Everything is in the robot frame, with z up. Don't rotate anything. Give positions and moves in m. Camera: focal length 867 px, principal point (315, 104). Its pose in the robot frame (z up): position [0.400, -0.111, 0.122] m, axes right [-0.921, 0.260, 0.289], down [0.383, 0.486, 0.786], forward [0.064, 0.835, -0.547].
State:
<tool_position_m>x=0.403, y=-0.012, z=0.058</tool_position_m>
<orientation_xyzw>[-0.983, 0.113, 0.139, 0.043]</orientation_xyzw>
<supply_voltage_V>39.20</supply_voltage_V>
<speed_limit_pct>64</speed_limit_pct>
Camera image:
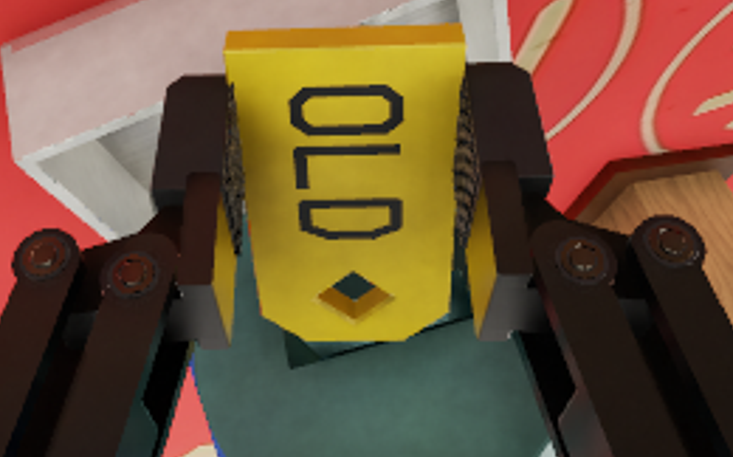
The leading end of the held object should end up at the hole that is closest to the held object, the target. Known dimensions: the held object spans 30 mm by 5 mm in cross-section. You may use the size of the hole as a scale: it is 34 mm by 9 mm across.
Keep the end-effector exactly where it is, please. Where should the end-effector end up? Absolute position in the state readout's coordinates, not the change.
x=0.403, y=-0.012, z=0.058

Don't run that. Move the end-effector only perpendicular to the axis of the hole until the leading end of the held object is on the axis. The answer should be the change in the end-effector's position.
x=-0.003, y=0.000, z=-0.003
